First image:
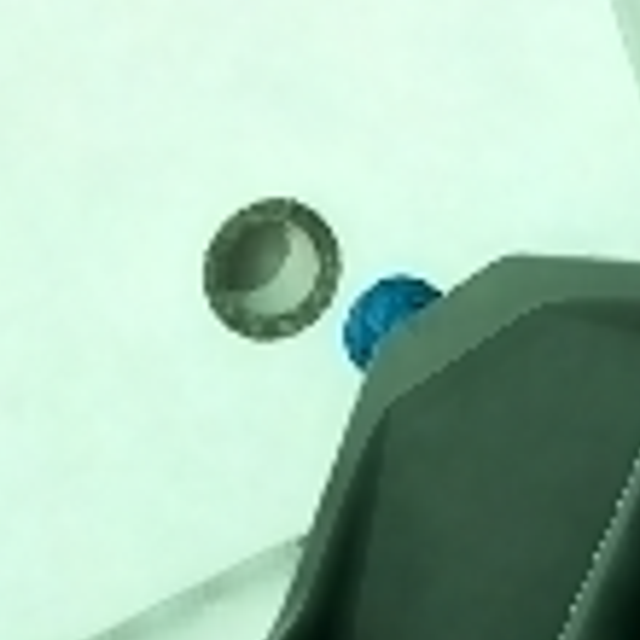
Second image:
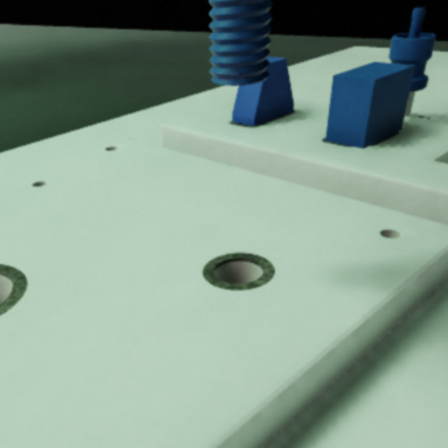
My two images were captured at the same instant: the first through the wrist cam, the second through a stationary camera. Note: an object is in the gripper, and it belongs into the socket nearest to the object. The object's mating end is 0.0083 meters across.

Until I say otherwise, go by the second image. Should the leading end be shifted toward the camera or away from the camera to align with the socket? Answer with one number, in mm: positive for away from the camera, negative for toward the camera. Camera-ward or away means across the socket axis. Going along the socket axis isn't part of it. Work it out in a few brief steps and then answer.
The second image: leading end at x=239, y=78, socket at x=238, y=270
The first image: leading end at x=394, y=326, socket at x=273, y=270
Let g be the gap along the axis, d the offset away from the second image's camera, and s the offset to the right in the second image
s ≈ 0.0 mm
In the second image it looks 26.3 mm out along the axis: 0.86 g + 0.51 d = 26.3
In the first image it looks -2.4 mm across the axis (down is positive): -0.98 d - 0.21 s = -2.4
Solving: g = 29.1 mm, d = 2.4 mm
Answer: -2.4
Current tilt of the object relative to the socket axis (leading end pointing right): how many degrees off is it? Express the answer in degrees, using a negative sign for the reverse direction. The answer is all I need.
0
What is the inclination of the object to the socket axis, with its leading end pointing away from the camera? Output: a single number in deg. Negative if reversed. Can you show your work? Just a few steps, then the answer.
If it were straight, the object would be seen about 80° from end-on
It's seen about 78° from end-on
Its tail end leans 80 - 78 = 2° toward the camera, so its leading end points away from the camera
Answer: +2
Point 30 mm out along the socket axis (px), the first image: x=383, y=359
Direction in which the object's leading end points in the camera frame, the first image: [-0.32, -0.05, 0.95]
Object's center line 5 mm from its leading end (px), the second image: x=239, y=35
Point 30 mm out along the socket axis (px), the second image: x=239, y=75
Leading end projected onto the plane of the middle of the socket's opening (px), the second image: x=238, y=263
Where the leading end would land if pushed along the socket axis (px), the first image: x=285, y=245
